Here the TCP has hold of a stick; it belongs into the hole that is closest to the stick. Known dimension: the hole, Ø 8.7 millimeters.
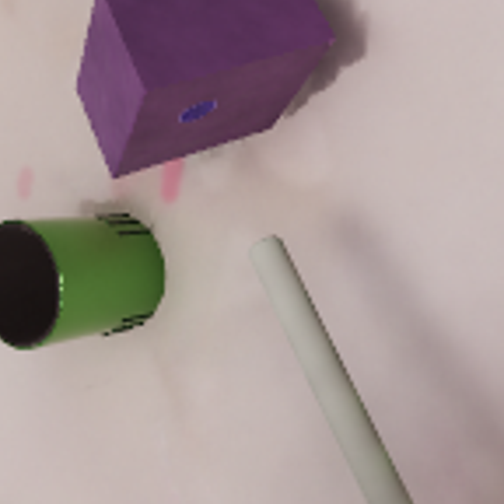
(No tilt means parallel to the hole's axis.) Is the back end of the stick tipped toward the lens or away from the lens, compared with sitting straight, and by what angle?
Toward the lens, 11°
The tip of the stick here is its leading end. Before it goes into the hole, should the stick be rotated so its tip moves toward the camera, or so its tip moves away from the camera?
It should be rotated so its tip moves toward the camera.
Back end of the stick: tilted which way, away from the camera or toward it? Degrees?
Toward the camera, 11°
